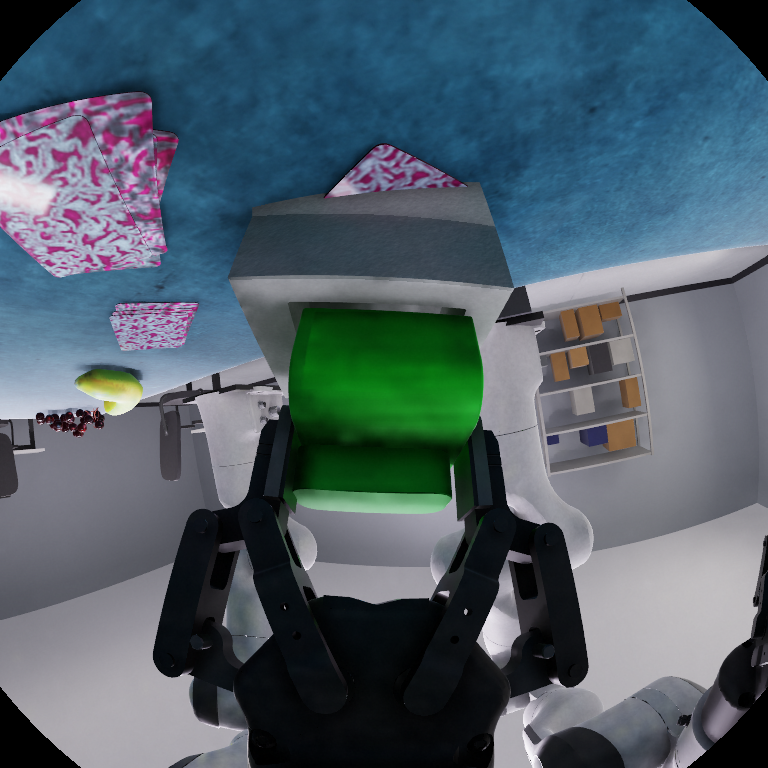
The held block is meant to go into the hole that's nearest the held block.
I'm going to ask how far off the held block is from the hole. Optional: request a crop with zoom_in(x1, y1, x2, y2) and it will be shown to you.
zoom_in(210, 190, 590, 570)
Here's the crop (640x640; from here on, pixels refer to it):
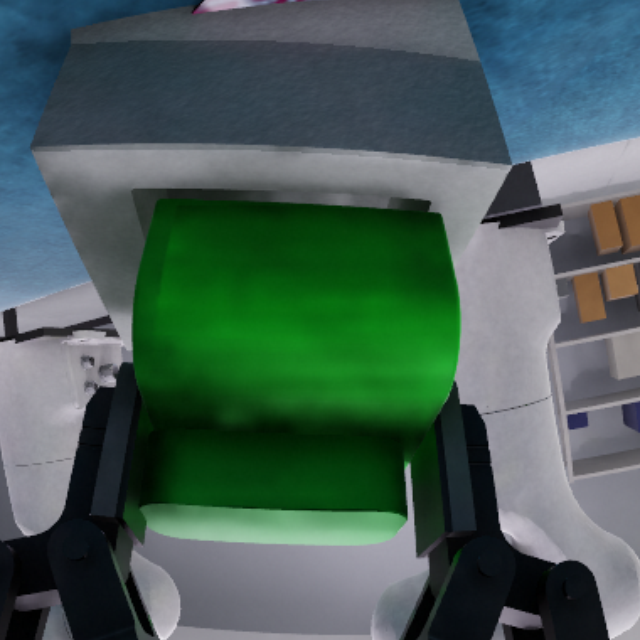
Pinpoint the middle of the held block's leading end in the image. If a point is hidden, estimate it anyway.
(293, 296)
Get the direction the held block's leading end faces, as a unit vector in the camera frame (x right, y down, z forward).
[0.02, -0.81, 0.59]
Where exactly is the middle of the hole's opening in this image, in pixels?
(276, 272)
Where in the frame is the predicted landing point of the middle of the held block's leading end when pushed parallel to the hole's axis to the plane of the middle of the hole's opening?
(293, 271)
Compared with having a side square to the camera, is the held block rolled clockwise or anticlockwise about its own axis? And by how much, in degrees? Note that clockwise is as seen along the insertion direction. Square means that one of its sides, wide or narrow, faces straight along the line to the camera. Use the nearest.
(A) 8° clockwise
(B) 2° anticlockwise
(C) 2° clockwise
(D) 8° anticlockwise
C
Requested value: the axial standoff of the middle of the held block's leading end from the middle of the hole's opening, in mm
7.4 mm
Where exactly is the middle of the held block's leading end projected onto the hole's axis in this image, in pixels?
(276, 297)
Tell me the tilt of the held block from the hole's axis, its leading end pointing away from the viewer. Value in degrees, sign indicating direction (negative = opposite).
11
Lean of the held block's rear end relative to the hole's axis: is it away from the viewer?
No
